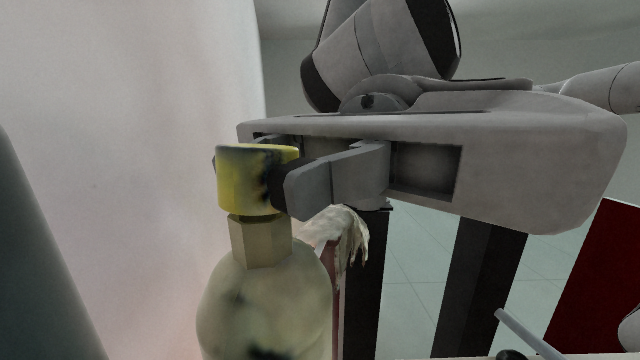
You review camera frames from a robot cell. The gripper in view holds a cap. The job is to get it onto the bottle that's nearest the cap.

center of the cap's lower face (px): (260, 201)
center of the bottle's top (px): (261, 209)
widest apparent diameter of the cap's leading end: 80 px
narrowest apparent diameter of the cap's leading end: 25 px
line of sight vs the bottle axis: 66°
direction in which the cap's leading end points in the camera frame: [-0.05, 0.97, 0.22]
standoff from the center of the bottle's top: 4 mm
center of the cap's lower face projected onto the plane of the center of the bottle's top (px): (261, 209)
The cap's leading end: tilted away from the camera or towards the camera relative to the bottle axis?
towards
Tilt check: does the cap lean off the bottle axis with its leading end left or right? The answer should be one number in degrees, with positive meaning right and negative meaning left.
-4
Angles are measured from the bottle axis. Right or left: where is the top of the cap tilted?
right
